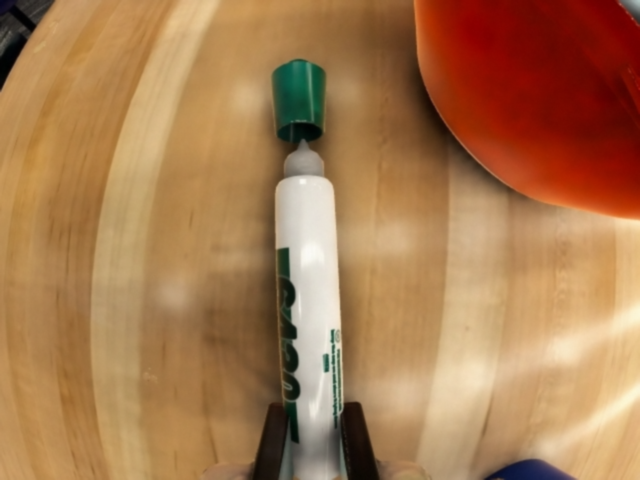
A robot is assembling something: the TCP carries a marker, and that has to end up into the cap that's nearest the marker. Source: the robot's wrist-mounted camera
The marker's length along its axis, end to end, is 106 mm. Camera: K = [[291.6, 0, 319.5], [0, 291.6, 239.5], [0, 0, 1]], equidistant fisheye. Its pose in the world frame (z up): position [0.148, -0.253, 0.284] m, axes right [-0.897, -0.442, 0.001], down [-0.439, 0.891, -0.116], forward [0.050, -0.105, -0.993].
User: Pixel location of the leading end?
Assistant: [303, 139]

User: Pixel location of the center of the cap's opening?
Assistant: [299, 133]

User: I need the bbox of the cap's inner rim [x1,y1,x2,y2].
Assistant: [277, 122, 322, 142]

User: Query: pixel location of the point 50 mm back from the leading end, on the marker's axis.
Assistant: [308, 303]

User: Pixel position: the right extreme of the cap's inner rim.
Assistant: [322, 132]

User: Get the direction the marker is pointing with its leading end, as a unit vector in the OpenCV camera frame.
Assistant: [-0.04, -0.99, 0.13]

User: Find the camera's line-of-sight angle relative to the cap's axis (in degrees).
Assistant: 63 degrees

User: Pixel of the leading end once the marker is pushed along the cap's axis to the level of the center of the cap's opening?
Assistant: [303, 136]

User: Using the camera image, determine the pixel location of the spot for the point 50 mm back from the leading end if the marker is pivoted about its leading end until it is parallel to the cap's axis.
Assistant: [309, 303]

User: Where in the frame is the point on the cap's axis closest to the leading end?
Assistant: [299, 137]

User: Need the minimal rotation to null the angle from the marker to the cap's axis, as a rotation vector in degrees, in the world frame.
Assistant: [-1, -1, 0]

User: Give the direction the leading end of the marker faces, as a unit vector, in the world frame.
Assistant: [0.48, -0.88, -0.02]

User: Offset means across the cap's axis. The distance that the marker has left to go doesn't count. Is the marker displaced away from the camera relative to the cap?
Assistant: Yes

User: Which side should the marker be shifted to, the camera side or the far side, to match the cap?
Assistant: The camera side, 2.0 mm.

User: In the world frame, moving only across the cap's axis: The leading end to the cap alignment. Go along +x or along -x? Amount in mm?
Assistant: +x, 0.8 mm

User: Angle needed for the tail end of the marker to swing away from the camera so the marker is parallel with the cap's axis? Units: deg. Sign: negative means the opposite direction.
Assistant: 1

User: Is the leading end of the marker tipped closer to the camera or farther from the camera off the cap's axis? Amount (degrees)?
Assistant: Farther, 1 degree
